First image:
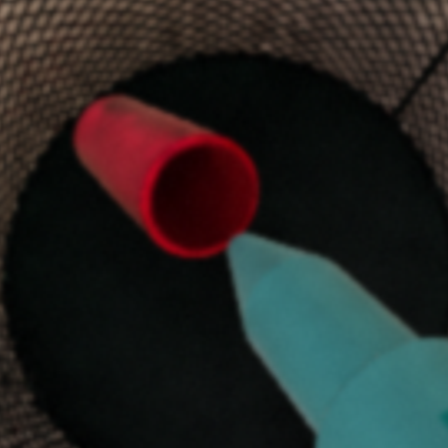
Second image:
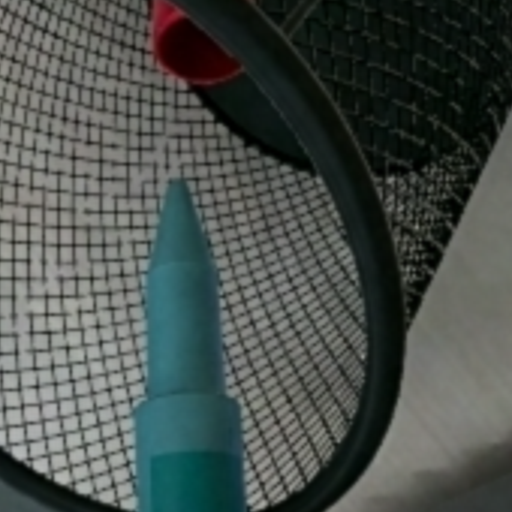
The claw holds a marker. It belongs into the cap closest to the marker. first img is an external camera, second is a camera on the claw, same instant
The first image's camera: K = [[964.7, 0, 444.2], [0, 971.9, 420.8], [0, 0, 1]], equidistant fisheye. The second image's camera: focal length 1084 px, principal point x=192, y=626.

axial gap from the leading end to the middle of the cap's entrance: 24 mm
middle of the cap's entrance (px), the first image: x=202, y=198
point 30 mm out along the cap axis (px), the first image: x=304, y=269
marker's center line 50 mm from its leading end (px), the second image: x=191, y=506

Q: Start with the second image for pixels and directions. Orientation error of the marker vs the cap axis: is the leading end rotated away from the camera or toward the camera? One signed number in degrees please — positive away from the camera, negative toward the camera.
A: -6.6

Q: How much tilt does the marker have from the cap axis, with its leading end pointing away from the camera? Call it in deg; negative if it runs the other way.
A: -6.6
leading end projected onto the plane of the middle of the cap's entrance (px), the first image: x=168, y=192
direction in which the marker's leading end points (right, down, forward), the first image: [-0.52, -0.53, 0.66]
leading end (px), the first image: x=240, y=245
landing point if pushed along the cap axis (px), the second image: x=174, y=50
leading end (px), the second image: x=177, y=183
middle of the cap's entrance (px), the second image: x=204, y=47
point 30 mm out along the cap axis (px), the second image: x=210, y=218
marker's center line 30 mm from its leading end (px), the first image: x=373, y=391
